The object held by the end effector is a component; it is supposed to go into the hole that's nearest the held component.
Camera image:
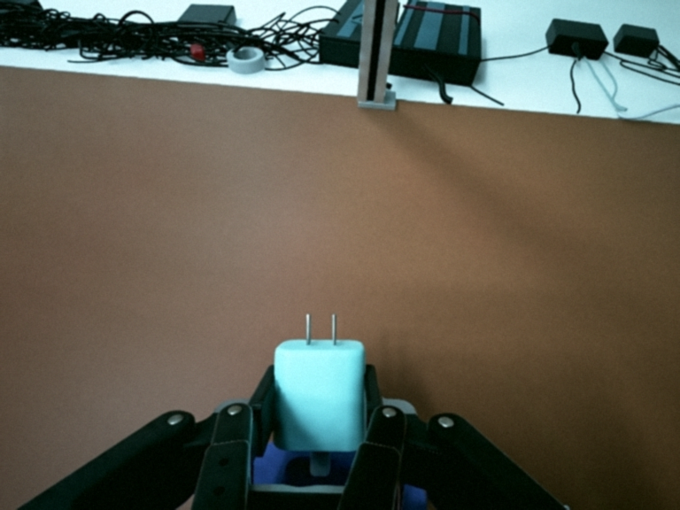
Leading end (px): (319, 474)
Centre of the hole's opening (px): (330, 478)
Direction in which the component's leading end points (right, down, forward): [-0.01, 0.99, -0.11]
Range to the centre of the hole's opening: 17.8 cm
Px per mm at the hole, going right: 2.1
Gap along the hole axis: 0.05 cm
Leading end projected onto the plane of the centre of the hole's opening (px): (319, 475)
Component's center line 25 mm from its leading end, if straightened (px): (324, 419)

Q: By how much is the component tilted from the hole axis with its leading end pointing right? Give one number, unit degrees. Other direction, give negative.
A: 5

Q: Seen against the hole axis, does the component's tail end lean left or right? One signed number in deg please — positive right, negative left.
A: -5

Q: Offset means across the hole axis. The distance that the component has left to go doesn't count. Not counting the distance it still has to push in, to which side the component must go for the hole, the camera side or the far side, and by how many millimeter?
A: To the camera side, 1.5 mm.

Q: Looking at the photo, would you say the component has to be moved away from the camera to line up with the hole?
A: No

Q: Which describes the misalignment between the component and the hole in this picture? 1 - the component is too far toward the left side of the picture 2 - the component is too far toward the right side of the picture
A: 1

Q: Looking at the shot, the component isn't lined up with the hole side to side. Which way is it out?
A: Left

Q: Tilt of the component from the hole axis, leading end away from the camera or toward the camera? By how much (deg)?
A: 2 degrees toward
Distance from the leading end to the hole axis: 0.55 cm
